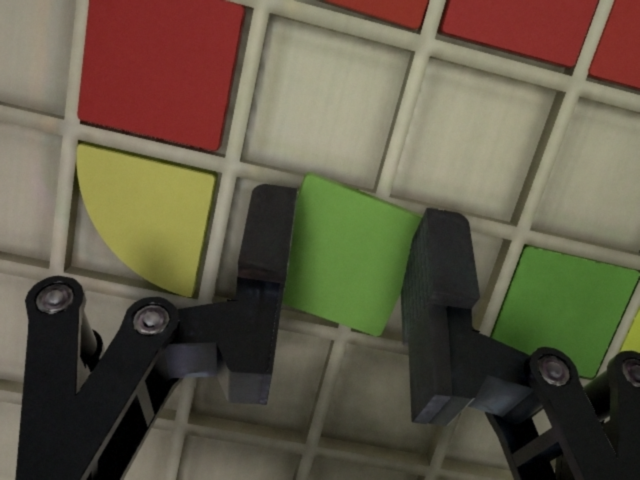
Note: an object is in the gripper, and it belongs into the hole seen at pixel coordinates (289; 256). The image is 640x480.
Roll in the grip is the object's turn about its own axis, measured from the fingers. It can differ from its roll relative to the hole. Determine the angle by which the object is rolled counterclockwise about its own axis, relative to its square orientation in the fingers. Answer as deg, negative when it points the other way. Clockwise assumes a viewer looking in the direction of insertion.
-13

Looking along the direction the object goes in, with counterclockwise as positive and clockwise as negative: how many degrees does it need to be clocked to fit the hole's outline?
8°

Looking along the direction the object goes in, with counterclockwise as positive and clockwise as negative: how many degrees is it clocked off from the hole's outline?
-8°

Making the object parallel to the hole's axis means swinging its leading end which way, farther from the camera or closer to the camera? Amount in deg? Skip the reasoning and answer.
closer, 1 deg
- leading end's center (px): [343, 253]
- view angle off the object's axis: 19 deg
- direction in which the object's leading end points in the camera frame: [-0.03, -0.29, 0.96]
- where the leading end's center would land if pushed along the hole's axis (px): [343, 253]
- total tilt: 1 deg
